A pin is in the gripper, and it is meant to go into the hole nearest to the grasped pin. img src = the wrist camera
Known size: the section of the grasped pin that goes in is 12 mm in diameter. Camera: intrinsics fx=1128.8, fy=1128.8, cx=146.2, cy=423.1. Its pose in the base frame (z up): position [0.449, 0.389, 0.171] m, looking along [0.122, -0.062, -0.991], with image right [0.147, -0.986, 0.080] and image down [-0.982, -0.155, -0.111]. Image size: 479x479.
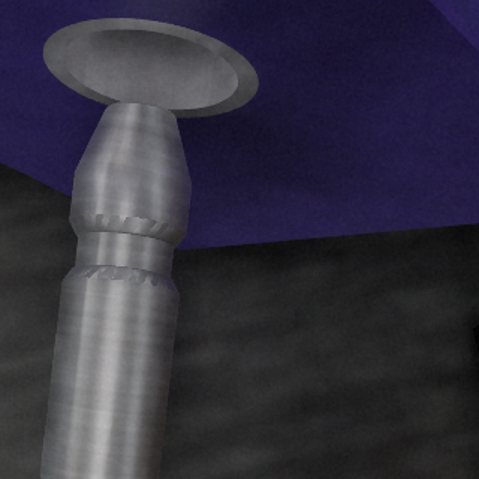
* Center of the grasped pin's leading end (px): [141, 111]
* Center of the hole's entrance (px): [150, 72]
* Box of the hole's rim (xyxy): [63, 29, 237, 109]
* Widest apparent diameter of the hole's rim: 176 px
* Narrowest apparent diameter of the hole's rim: 75 px
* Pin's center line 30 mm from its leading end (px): [107, 404]
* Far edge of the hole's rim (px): [145, 106]
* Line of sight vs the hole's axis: 66°
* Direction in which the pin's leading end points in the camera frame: [0.11, -0.99, 0.01]
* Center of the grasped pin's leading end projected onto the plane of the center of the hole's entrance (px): [146, 79]
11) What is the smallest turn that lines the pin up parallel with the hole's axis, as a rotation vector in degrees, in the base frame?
[0, 6, -2]
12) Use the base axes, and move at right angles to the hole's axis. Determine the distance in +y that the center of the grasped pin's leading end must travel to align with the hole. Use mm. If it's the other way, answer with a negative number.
0
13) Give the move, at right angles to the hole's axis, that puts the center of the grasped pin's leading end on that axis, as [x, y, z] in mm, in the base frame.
[0.0, -0.3, 1.9]
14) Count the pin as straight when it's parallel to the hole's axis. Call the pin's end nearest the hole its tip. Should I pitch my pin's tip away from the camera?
Yes.
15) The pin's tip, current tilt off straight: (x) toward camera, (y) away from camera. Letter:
x
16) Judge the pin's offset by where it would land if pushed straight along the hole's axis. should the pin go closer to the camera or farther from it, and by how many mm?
closer to the camera, 2 mm
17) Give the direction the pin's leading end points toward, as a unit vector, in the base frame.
[0.99, 0.04, 0.11]
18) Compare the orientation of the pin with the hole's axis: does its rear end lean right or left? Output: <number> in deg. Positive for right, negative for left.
2
